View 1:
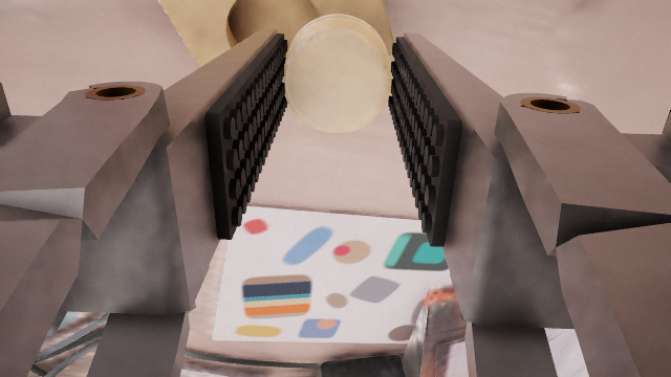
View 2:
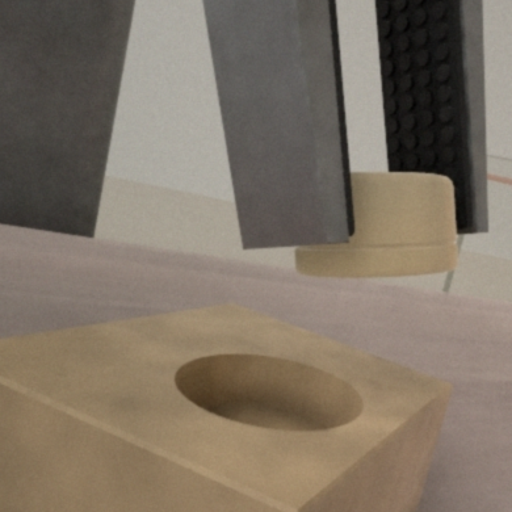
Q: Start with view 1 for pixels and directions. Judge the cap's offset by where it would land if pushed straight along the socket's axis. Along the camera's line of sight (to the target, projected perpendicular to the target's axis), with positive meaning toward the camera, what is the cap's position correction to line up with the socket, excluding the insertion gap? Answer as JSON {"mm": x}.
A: {"mm": 2}
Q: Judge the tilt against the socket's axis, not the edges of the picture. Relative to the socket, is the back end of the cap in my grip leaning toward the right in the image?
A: No
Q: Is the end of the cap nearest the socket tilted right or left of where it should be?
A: right
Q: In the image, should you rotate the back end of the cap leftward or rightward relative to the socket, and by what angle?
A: Rightward, 6.4°
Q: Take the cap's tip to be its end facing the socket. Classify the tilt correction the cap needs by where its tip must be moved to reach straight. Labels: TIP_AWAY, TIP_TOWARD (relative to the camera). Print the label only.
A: TIP_TOWARD
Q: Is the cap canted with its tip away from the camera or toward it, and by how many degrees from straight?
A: Tip away from the camera, 15.7°
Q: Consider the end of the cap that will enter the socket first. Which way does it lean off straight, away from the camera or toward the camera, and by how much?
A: Away from the camera, 15.7°
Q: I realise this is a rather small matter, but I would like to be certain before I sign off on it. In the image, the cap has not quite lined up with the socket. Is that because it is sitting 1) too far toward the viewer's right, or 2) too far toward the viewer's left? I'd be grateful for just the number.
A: 1
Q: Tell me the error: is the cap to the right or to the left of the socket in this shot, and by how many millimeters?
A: To the right, 17 millimeters
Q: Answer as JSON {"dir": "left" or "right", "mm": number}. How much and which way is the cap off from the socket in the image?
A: {"dir": "right", "mm": 17}
